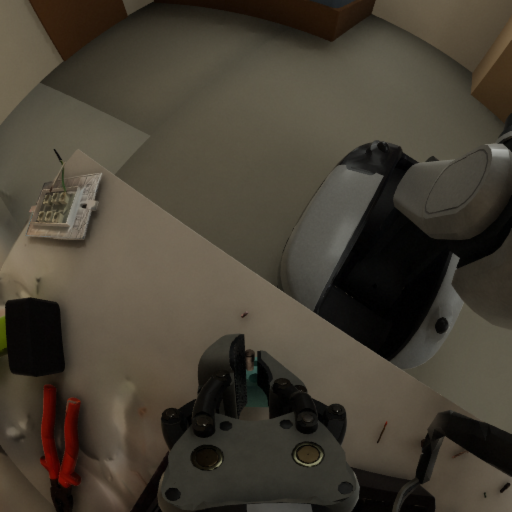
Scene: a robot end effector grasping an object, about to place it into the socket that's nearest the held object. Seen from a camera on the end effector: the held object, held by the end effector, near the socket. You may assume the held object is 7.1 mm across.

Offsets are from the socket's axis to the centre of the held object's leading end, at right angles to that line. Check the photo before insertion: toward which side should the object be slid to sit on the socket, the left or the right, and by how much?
The right, 4 mm
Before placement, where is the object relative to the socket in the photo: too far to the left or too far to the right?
It's too far to the left.
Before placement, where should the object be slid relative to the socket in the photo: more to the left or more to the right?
It should be slid more to the right.
